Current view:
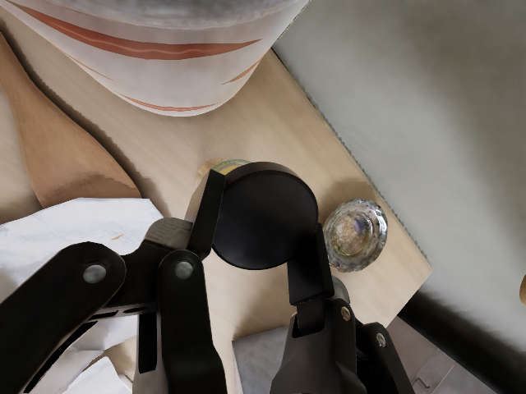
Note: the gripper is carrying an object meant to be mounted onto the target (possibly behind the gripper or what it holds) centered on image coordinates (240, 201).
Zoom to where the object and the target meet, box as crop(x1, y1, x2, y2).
crop(160, 120, 330, 290)
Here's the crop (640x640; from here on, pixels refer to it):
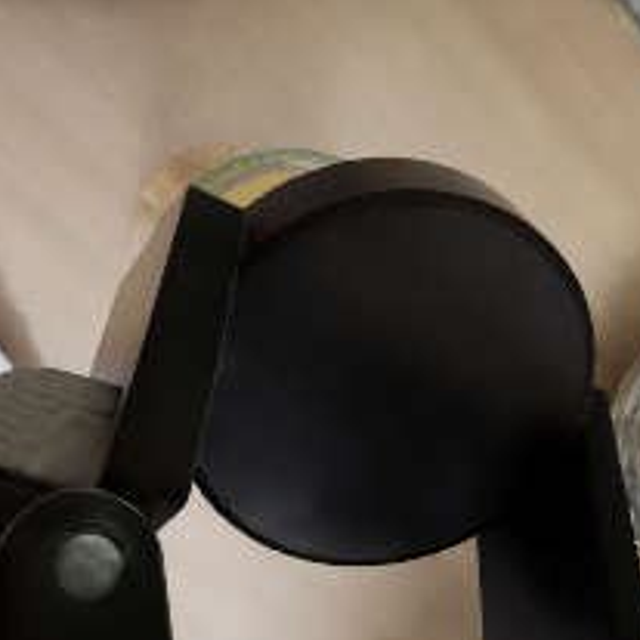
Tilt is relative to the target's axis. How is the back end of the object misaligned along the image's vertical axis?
Tilted down
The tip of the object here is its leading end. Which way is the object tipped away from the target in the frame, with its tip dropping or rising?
rising
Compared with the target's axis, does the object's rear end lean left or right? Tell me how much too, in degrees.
left, 4.4 deg
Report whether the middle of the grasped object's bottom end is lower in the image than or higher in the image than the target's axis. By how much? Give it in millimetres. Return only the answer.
lower, 0.6 mm
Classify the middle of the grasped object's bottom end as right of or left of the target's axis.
right
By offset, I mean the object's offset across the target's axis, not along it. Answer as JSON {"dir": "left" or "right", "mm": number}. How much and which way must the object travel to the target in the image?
{"dir": "left", "mm": 4.1}
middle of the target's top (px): x=301, y=307
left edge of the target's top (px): x=147, y=317
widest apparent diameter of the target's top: 299 px
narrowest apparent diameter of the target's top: 282 px
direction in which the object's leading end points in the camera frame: [-0.22, -0.41, 0.89]
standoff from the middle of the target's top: 25.4 mm
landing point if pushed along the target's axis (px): x=327, y=309
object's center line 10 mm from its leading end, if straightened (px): x=398, y=370
